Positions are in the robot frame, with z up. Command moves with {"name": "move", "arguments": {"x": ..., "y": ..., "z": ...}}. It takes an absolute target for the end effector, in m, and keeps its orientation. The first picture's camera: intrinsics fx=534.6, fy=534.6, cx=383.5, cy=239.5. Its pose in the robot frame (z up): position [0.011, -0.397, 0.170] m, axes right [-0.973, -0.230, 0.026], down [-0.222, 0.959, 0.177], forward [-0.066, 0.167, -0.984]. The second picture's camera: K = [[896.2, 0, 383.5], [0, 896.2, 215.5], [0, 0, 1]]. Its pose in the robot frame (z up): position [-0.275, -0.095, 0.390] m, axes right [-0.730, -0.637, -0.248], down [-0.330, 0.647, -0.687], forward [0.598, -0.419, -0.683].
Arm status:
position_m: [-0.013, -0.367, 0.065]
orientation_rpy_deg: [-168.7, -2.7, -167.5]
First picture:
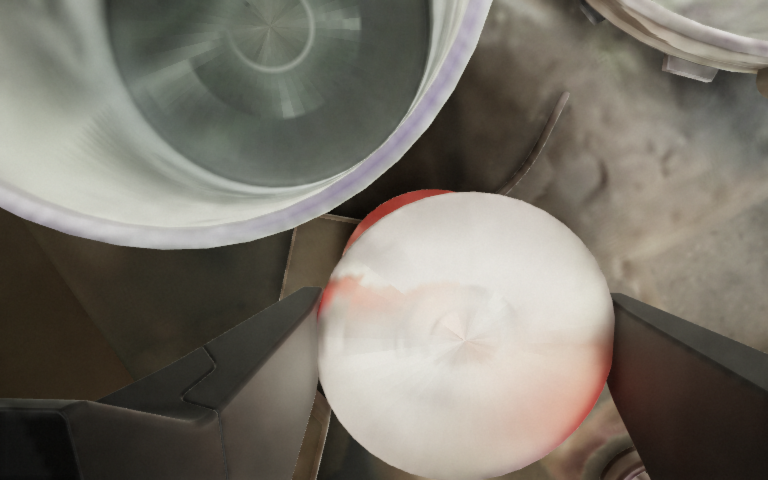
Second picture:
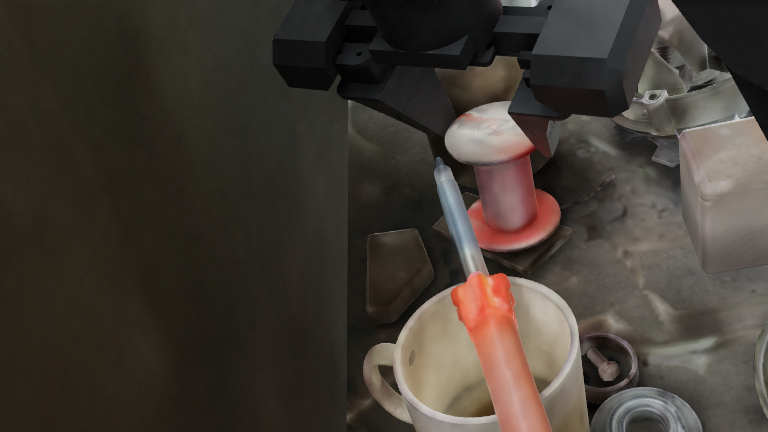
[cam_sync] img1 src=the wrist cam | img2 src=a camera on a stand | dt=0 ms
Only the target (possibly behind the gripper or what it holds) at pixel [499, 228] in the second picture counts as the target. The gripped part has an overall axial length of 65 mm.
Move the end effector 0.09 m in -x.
{"name": "move", "arguments": {"x": -0.103, "y": -0.367, "z": 0.065}}
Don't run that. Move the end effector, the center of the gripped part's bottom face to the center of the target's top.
{"name": "move", "arguments": {"x": -0.007, "y": -0.362, "z": 0.060}}
